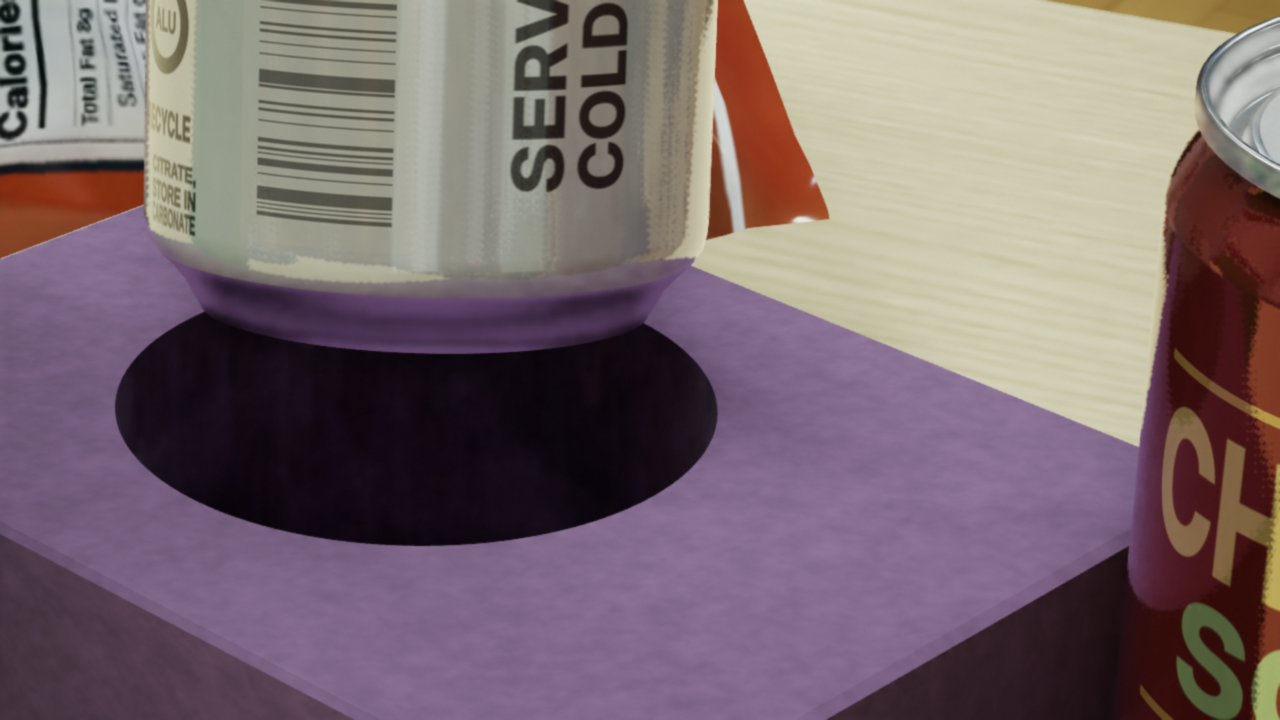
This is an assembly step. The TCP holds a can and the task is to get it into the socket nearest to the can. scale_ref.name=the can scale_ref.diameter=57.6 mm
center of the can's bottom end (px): (424, 309)
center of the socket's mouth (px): (417, 401)
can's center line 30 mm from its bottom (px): (432, 18)
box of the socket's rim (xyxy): [115, 274, 717, 545]
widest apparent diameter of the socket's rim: 601 px
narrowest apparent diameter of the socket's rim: 271 px
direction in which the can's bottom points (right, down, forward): [-0.04, 0.98, 0.21]
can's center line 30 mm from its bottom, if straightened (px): (428, 37)
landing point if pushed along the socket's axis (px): (423, 385)
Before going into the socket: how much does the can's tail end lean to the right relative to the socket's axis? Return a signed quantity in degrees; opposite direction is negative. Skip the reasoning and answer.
1
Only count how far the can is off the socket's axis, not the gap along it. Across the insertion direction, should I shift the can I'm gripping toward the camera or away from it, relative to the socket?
I should shift it toward the camera.
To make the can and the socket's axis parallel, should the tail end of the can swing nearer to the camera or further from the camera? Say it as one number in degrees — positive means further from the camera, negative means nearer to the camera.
-14
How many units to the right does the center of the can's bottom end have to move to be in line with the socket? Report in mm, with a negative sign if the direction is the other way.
-1
